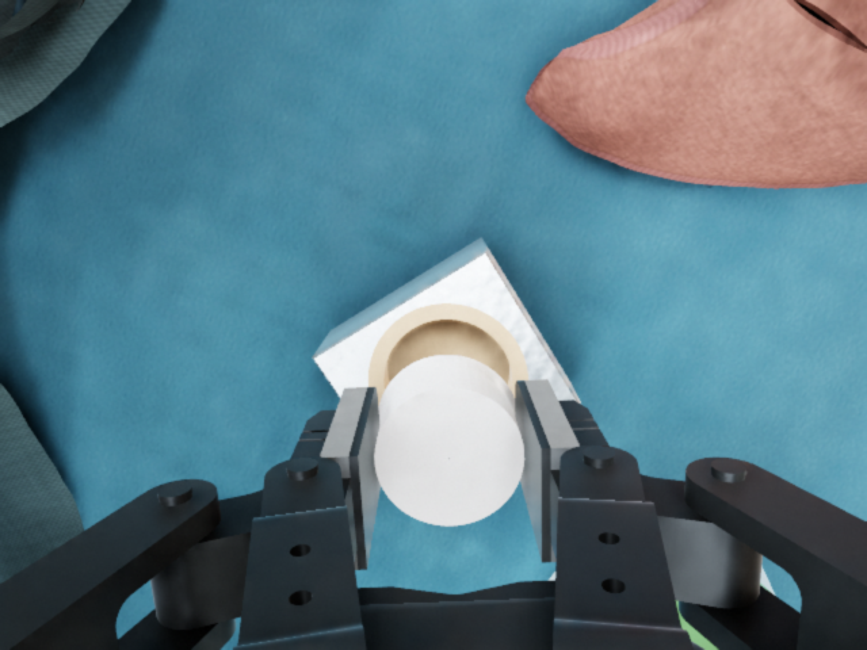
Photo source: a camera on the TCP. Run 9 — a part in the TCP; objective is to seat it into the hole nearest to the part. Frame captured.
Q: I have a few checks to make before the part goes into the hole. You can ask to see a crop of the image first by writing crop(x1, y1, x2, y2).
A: crop(320, 200, 640, 520)
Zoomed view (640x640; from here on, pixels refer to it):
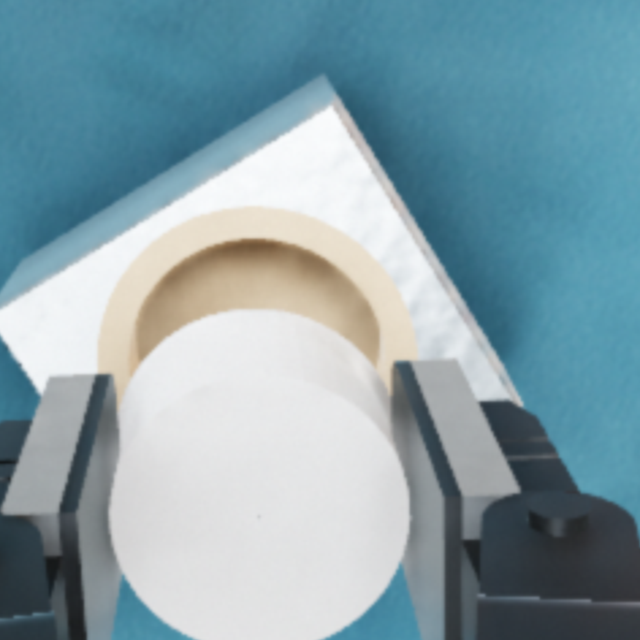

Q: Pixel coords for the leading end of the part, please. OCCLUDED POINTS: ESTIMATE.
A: (257, 448)

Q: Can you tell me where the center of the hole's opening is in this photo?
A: (257, 365)

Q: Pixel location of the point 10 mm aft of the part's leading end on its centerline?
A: (258, 483)

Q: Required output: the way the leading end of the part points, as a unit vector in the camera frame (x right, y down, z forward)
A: [0.01, -0.24, 0.97]

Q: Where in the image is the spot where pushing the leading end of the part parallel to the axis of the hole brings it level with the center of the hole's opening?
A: (259, 379)

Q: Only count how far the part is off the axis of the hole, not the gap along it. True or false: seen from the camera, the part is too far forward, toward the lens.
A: False

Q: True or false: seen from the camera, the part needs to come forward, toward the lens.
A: True

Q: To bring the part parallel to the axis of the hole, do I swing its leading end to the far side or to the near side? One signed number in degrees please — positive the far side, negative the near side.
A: 0

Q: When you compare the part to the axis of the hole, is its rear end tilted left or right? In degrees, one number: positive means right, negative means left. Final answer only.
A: 1

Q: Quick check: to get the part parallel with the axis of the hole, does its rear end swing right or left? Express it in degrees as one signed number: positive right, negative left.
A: -1

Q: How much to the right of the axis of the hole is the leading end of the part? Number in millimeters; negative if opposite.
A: 0.3

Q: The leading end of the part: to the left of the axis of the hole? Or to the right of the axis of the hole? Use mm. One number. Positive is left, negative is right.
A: -0.3

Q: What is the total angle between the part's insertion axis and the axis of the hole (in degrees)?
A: 1°

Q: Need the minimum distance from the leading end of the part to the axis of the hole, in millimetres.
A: 1.9 mm
